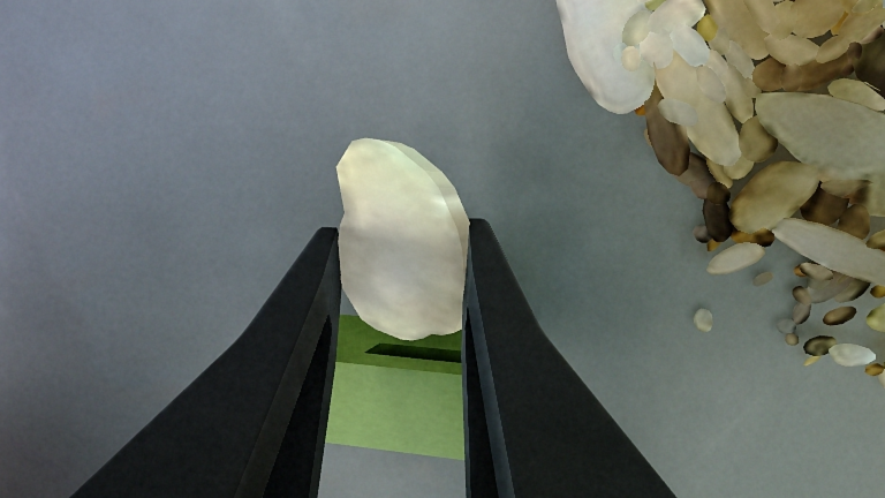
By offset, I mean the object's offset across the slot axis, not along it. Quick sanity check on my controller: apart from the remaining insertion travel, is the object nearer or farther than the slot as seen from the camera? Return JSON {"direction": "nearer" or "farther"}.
{"direction": "nearer"}

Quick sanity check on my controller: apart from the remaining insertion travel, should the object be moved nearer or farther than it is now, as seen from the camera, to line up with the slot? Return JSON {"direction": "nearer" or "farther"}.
{"direction": "farther"}

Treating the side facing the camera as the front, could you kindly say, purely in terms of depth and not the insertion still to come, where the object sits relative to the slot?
In front of it

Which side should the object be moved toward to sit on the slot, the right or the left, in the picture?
right
